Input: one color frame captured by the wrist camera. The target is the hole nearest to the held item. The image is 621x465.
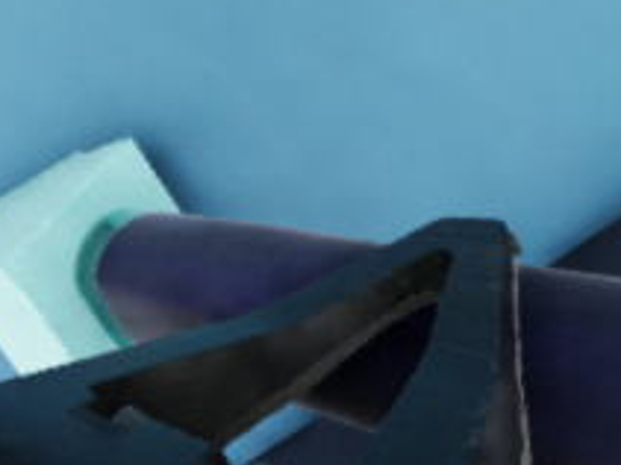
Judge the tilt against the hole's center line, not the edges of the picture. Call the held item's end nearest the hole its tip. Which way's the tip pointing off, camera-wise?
Away from the camera.
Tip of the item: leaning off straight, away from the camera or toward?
Away
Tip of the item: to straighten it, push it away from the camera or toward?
Toward
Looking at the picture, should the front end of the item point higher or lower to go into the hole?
lower
